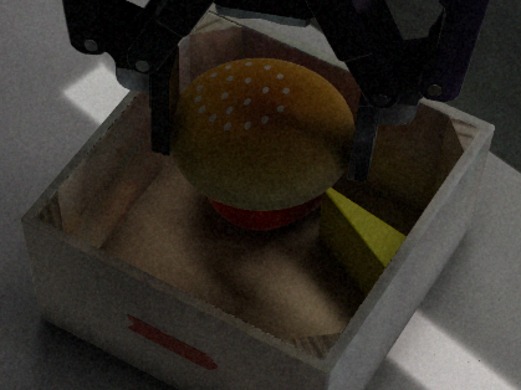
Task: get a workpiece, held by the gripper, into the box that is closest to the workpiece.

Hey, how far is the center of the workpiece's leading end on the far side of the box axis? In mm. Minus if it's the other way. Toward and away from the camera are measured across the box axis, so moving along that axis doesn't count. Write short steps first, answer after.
Leading end at [261, 142], box at [261, 171]
Gap along the axis ≈ 10.5 mm
Pushed straight in, it lands at [260, 161]
Its miss has a component of 10.5 px away from the camera
Scale that way ≈ 2.04 px/mm
Offset = 10.5 / 2.04 = 5.1 mm
Answer: 5.1
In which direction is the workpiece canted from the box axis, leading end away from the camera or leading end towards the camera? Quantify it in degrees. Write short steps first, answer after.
If it were straight, the workpiece would be seen about 42° from end-on
It's seen about 43° from end-on
Its upper end leans 43 - 42 = 1° away from the camera, so its leading end points towards the camera
Answer: 1 deg towards
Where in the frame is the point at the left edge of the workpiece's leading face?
[170, 139]
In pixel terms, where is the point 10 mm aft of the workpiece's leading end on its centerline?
[262, 123]
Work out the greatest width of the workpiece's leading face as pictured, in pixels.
181
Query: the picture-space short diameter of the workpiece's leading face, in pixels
136
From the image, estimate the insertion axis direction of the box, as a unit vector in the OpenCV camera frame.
[0.01, 0.47, 0.88]
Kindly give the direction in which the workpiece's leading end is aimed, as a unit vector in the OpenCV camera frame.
[0.00, 0.49, 0.87]
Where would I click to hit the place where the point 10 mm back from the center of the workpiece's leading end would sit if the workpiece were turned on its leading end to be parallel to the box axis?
[261, 123]
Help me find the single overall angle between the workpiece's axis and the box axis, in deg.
1
